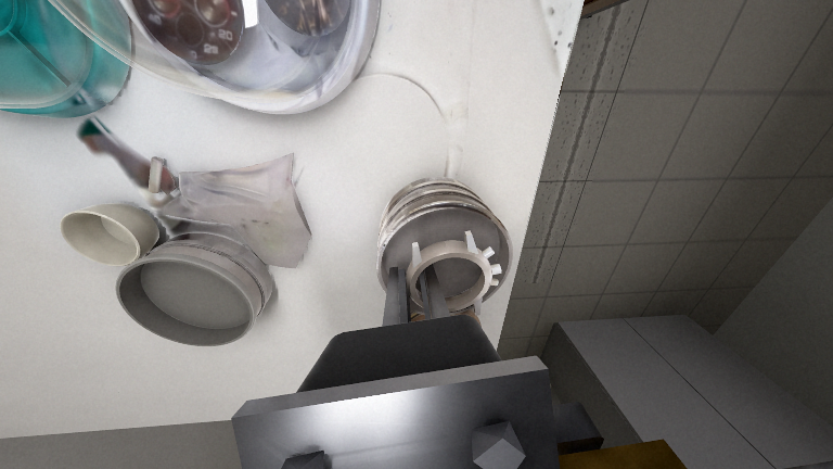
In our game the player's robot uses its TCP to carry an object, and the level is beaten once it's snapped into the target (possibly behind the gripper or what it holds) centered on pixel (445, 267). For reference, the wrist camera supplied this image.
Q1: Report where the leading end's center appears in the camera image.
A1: (446, 272)

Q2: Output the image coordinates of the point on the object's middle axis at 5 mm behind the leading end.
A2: (448, 279)

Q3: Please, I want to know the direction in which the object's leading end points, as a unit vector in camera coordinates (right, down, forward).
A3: [-0.08, -0.55, 0.83]

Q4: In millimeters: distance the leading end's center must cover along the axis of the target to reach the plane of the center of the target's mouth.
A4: 2.9 mm

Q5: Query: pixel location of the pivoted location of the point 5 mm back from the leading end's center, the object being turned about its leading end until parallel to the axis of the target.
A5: (448, 278)

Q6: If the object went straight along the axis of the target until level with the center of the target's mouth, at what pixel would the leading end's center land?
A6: (445, 268)

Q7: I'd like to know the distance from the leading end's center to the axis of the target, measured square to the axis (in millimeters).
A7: 0.5 mm
